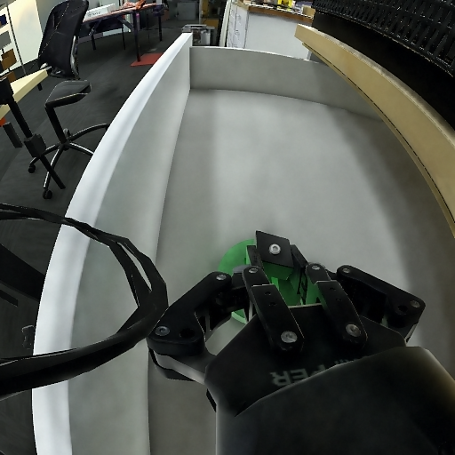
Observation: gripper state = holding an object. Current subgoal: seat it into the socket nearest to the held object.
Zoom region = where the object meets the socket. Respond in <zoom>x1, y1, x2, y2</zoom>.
<zoom>210, 210, 330, 330</zoom>
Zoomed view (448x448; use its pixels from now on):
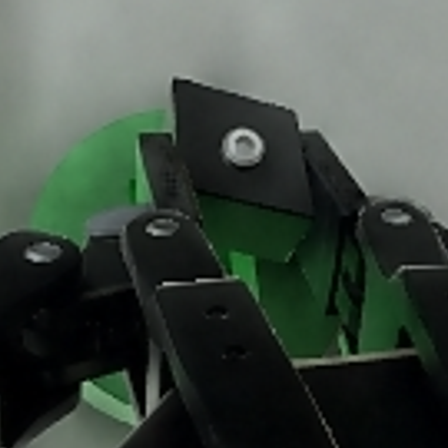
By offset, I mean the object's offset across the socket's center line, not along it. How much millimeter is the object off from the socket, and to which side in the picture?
5.7 mm to the right
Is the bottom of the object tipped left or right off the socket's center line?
Right
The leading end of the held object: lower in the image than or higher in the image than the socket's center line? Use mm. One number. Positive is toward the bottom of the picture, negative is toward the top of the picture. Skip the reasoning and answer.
-11.2
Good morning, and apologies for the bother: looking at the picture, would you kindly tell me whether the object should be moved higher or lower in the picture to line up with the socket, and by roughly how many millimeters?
Lower, by 11.2 mm
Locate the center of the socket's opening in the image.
(194, 253)
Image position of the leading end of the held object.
(222, 197)
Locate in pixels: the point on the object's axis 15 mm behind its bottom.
(234, 167)
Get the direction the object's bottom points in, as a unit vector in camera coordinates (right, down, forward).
[0.00, 0.54, 0.84]
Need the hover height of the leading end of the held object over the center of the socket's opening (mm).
4.9
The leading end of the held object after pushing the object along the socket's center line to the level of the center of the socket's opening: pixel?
(216, 206)
